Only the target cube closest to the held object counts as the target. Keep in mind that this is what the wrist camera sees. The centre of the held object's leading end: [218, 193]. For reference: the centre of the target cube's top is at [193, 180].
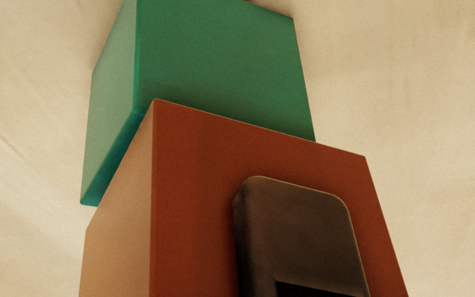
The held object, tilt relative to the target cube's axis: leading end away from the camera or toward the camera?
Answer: Away
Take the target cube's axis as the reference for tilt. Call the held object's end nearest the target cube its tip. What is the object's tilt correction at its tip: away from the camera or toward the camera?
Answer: The tip needs 7° toward the camera.
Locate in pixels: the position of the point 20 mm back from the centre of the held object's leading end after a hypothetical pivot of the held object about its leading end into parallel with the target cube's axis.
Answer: [223, 275]
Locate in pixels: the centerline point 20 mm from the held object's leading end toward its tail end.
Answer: [224, 270]
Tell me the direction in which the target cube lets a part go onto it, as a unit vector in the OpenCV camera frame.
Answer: [-0.07, -0.84, 0.53]
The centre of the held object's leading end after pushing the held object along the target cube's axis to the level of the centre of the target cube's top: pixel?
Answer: [217, 175]
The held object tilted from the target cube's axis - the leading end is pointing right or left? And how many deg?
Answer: Left, 1°
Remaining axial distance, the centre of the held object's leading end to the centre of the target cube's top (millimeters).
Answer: 5.1 mm
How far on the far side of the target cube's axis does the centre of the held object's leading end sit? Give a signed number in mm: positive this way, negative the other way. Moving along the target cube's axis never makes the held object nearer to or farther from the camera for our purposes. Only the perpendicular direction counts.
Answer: -2.1
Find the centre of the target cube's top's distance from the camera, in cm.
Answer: 13.1 cm
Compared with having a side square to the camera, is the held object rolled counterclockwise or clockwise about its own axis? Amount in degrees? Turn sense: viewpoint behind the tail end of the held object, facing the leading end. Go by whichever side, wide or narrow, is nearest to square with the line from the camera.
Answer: Clockwise, 28°
